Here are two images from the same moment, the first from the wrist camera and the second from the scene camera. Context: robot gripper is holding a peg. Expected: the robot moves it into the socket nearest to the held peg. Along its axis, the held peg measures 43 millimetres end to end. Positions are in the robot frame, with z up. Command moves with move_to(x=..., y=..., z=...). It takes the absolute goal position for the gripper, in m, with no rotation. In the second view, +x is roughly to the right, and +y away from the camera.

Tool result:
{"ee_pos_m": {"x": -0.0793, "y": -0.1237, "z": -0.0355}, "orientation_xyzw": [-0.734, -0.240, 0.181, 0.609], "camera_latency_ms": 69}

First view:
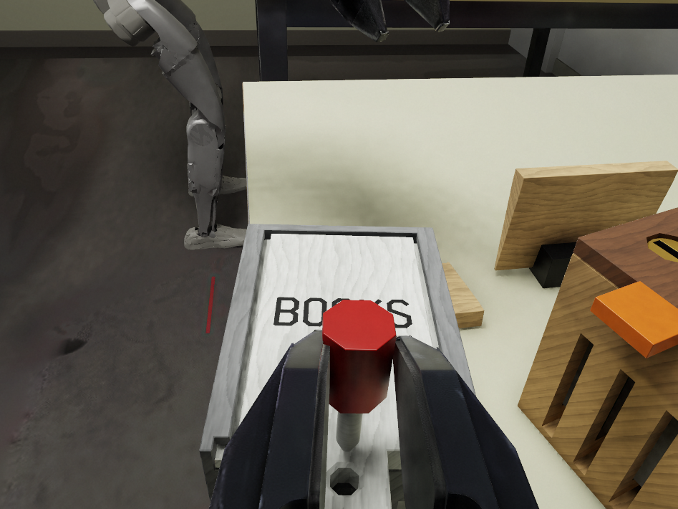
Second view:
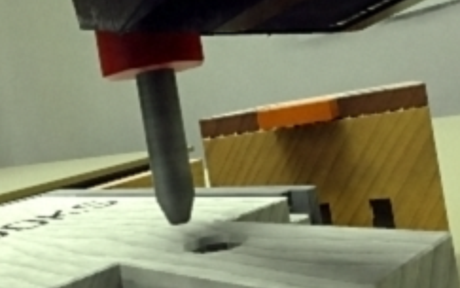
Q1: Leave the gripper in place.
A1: move_to(x=-0.0793, y=-0.1237, z=-0.0355)

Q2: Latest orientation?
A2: [-0.734, -0.240, 0.181, 0.609]

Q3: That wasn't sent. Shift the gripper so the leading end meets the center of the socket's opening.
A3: move_to(x=-0.0756, y=-0.1300, z=-0.0378)
